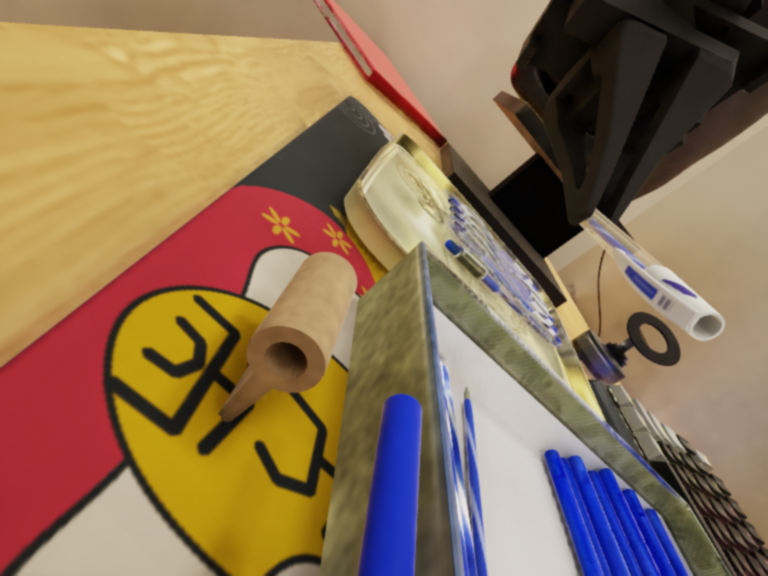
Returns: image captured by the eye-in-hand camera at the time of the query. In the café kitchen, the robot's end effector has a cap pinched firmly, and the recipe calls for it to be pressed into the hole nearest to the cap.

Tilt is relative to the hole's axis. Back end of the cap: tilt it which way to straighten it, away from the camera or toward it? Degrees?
Toward the camera, 3°

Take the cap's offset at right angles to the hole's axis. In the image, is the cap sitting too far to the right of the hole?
Yes

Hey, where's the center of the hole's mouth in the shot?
(285, 360)

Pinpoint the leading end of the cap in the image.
(402, 407)

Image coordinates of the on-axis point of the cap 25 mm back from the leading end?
(387, 558)

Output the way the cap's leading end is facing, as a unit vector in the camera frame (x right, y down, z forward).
[0.11, -0.48, 0.87]

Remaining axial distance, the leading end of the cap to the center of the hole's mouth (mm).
7.3 mm

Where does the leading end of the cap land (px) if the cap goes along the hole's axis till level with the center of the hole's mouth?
(405, 380)
